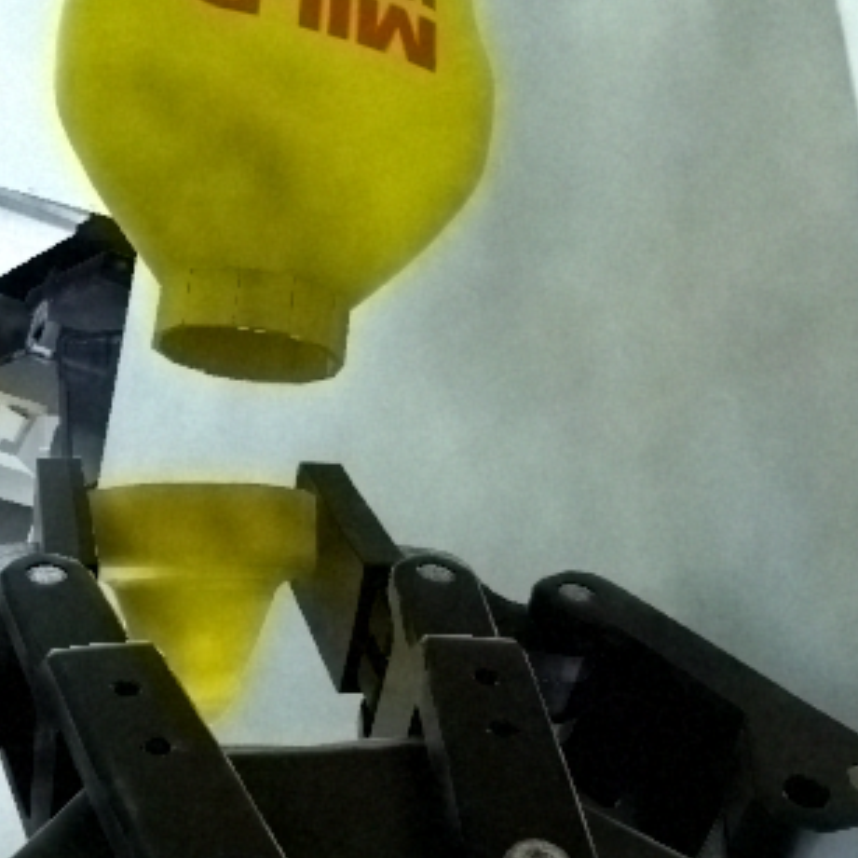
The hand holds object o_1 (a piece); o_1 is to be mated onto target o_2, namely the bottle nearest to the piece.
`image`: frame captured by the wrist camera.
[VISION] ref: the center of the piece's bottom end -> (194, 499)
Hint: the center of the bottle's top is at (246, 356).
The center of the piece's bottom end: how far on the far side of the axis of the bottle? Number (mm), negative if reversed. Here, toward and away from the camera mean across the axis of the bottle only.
-2

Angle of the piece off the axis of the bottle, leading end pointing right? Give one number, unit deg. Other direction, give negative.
-9

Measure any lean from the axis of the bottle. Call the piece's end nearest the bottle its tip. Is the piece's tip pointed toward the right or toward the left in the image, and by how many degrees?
Toward the left, 9°

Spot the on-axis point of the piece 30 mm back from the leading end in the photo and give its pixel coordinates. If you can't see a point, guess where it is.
(193, 690)

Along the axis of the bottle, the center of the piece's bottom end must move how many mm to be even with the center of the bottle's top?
25 mm

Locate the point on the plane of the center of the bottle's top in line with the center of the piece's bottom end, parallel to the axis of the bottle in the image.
(217, 348)
